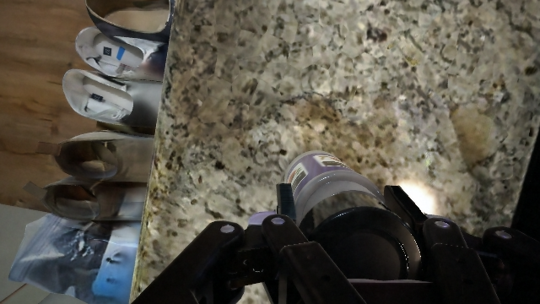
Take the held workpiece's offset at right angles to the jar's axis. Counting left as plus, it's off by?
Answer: 2.8 mm

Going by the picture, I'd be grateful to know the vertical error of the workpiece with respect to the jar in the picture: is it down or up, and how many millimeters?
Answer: Down, 2.5 mm

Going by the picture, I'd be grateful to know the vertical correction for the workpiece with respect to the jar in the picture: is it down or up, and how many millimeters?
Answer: Up, 2.5 mm
